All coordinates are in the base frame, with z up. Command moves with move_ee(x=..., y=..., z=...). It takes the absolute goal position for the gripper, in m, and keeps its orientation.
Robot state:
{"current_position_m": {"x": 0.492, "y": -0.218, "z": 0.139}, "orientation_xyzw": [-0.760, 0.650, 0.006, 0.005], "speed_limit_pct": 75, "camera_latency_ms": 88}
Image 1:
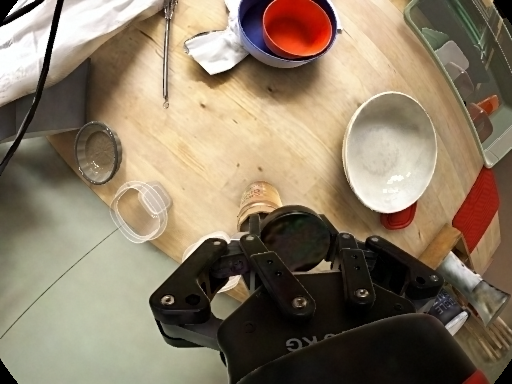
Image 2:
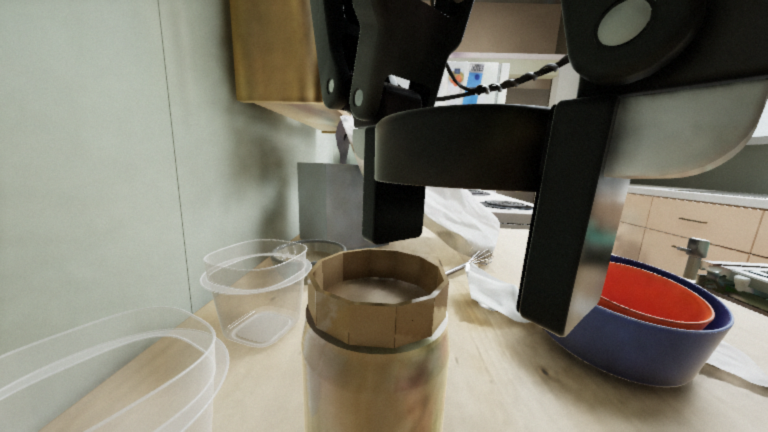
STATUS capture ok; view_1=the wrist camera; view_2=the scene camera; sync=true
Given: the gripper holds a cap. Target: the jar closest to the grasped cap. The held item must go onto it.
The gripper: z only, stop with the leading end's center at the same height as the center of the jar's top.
move_ee(x=0.492, y=-0.218, z=0.111)
